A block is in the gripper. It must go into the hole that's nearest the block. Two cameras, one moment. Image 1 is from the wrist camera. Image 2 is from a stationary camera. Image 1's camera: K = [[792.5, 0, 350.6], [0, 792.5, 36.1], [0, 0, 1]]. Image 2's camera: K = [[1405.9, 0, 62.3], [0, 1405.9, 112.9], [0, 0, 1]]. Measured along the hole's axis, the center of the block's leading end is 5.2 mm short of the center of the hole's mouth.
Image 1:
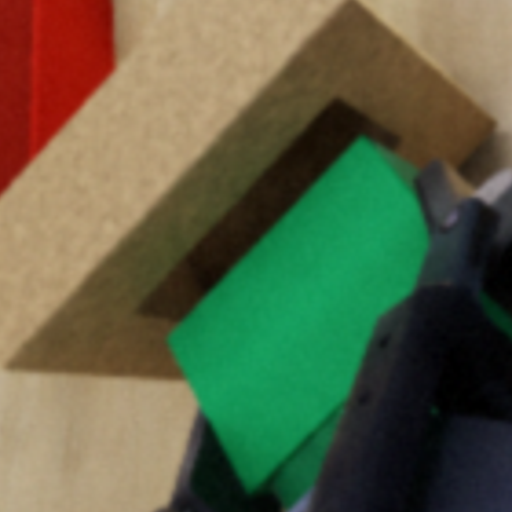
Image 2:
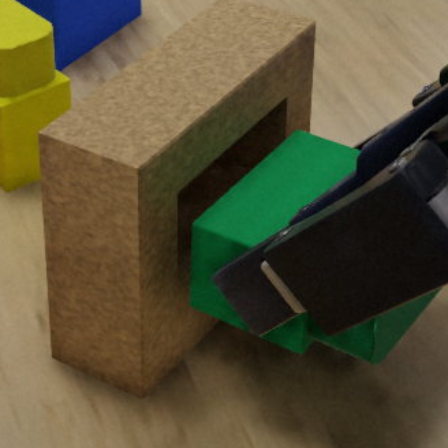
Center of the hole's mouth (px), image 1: [275, 221]
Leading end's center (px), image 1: [299, 249]
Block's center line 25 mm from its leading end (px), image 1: [359, 335]
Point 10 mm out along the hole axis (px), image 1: [297, 253]
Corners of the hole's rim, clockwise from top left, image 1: [335, 95], [403, 139], [224, 328], [130, 314]
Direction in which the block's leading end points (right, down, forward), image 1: [-0.55, -0.58, 0.60]
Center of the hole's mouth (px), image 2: [234, 186]
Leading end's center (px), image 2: [245, 215]
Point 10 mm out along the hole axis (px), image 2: [262, 196]
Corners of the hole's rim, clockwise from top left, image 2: [177, 192], [287, 95], [283, 181], [177, 283]
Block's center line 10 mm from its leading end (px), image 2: [273, 226]
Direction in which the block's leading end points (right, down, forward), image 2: [-0.80, -0.30, 0.52]
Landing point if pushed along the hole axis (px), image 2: [230, 209]
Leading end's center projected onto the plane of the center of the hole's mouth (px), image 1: [288, 233]

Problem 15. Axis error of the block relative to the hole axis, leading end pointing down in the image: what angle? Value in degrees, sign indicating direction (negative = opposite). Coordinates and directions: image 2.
-1

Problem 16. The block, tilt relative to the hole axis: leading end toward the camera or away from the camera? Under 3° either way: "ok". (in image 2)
ok

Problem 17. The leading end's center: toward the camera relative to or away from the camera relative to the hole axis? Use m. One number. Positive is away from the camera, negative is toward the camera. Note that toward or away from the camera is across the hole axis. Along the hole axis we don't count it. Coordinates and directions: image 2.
0.0034

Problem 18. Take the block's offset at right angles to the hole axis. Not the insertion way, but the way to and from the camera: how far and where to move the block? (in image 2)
3.4 mm closer to the camera

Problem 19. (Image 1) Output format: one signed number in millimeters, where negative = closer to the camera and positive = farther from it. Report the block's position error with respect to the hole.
7.9

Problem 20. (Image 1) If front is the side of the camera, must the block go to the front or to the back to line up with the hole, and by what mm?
To the front, 7.9 mm.
